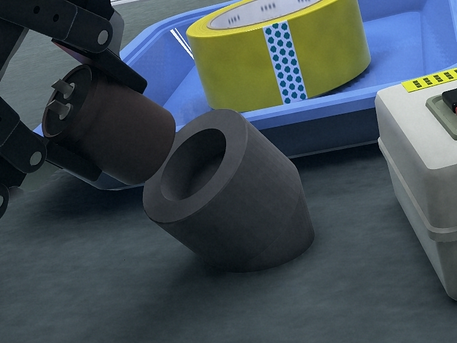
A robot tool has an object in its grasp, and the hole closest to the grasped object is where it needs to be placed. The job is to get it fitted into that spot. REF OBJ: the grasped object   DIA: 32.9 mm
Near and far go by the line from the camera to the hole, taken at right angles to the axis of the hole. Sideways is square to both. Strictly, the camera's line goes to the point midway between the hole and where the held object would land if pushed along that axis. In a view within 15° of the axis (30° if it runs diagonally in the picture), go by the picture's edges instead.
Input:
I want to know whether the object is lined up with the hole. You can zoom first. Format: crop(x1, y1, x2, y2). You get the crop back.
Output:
crop(40, 0, 300, 260)
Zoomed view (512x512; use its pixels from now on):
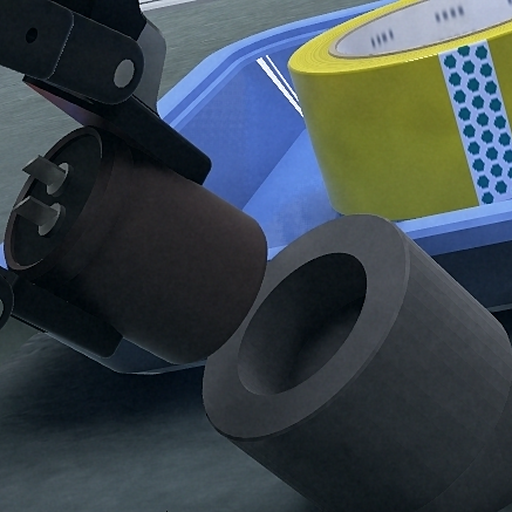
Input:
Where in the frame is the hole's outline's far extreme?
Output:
(267,295)
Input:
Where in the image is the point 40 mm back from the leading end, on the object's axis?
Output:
(48,195)
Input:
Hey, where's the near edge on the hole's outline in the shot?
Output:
(336,351)
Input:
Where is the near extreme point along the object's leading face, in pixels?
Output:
(246,319)
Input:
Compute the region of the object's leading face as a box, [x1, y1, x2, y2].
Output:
[160, 217, 269, 367]
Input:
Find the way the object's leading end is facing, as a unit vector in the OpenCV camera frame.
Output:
[0.71, 0.43, 0.56]
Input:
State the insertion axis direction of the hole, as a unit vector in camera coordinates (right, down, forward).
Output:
[0.63, 0.55, 0.55]
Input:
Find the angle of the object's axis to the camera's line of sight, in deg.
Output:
61.2°
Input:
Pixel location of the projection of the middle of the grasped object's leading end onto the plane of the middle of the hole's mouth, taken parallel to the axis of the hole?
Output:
(273,340)
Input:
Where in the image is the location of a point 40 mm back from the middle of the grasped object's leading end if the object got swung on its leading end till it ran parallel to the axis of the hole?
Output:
(65,169)
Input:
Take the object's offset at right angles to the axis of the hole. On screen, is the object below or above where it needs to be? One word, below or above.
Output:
below
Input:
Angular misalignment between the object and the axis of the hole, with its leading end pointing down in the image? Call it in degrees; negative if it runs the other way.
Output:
-8.2
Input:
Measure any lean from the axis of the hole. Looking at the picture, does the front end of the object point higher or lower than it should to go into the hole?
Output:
higher
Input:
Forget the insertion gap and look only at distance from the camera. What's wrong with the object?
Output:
Too far from the camera.
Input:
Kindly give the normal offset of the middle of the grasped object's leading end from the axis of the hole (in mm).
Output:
7.4 mm
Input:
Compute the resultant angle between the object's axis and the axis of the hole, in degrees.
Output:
8.2°
